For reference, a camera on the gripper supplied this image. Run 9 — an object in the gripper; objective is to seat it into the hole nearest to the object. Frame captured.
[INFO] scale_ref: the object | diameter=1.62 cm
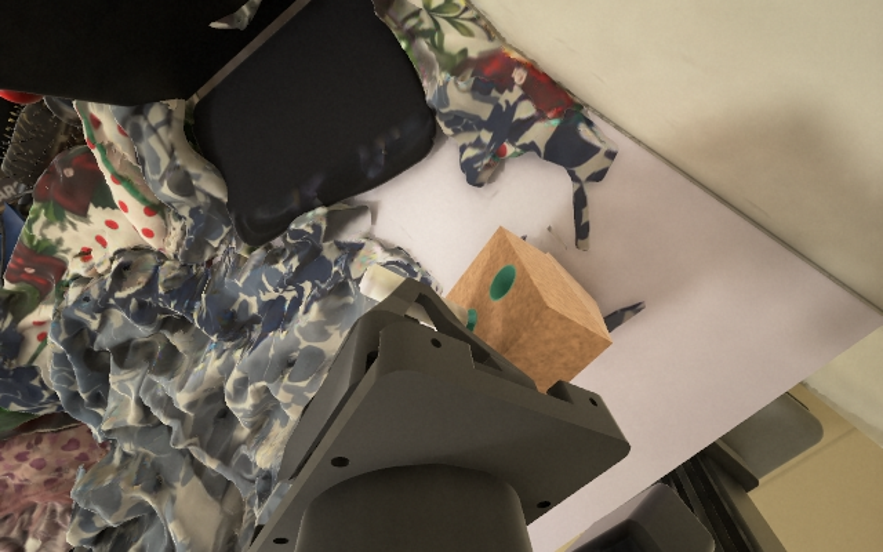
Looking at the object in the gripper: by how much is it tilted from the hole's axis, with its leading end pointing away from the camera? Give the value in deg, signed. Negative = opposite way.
-4

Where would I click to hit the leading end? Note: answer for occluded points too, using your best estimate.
[462, 323]

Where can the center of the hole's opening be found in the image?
[465, 326]

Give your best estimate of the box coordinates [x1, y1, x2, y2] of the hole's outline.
[455, 310, 476, 342]

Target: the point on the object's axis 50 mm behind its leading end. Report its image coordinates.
[378, 283]

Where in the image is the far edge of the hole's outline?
[458, 322]

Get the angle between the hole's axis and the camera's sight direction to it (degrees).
63°

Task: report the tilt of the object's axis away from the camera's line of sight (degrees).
68°

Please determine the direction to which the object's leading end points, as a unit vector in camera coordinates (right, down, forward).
[0.86, 0.44, 0.26]

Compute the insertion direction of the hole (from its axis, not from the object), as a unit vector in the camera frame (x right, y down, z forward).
[0.83, 0.44, 0.33]

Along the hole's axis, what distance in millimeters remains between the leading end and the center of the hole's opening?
3.2 mm

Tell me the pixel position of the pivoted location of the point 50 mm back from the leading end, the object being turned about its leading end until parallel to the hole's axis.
[379, 283]

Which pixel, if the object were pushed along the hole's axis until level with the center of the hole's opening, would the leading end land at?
[467, 326]
